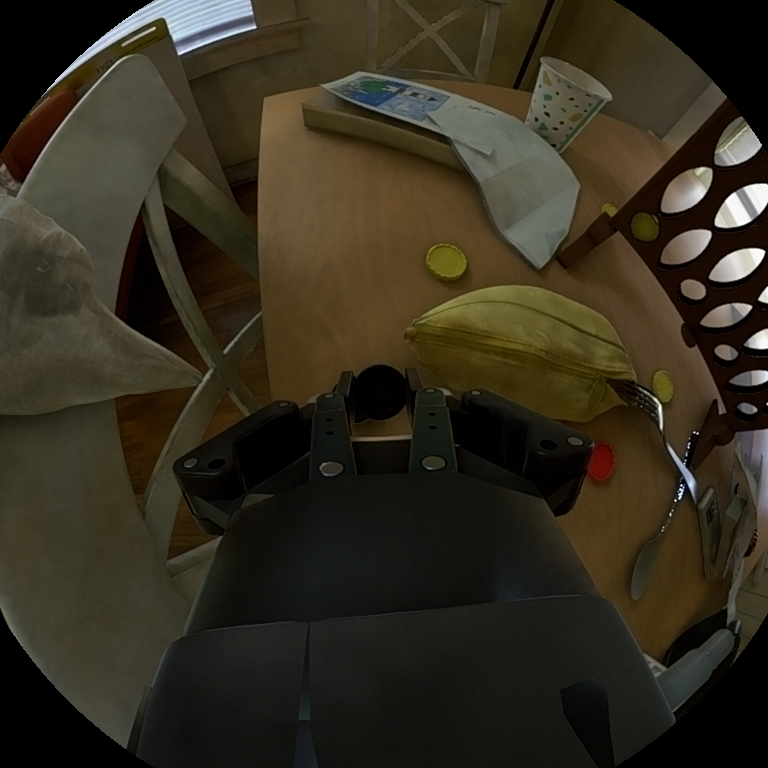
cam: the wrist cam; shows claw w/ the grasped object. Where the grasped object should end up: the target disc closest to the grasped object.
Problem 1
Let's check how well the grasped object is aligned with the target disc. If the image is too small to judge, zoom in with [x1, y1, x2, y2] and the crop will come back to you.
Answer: [290, 330, 440, 480]
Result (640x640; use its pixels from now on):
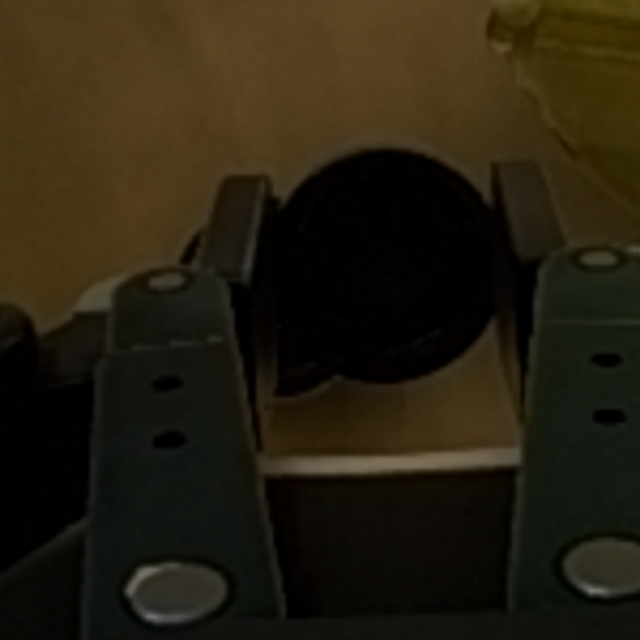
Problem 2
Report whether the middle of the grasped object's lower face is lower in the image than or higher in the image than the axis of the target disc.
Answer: higher
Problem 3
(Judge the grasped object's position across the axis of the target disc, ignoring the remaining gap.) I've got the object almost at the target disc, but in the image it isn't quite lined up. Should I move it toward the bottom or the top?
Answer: bottom
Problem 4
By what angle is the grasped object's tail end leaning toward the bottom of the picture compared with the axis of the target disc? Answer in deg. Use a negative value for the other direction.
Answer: 21
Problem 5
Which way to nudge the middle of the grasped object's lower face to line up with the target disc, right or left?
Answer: left
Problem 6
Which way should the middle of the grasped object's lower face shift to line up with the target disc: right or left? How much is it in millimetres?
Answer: 16.4 mm left
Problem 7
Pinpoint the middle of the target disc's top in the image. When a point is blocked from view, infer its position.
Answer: (272, 296)
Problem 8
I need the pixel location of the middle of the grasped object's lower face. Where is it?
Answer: (383, 257)
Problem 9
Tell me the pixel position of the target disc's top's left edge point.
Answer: (170, 295)
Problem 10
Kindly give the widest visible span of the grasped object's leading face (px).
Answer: 233
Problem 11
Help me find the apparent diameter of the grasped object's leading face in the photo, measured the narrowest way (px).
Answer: 226
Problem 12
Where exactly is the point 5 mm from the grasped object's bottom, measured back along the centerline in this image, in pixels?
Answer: (384, 265)
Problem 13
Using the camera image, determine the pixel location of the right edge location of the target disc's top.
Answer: (375, 297)
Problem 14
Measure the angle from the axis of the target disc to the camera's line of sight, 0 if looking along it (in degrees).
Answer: 7
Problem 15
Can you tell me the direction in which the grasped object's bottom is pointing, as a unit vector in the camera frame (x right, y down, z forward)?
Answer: [-0.06, -0.19, 0.98]
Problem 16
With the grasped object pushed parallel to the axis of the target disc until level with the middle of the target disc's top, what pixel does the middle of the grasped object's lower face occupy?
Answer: (378, 281)
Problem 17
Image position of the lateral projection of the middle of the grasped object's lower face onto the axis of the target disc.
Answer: (261, 275)
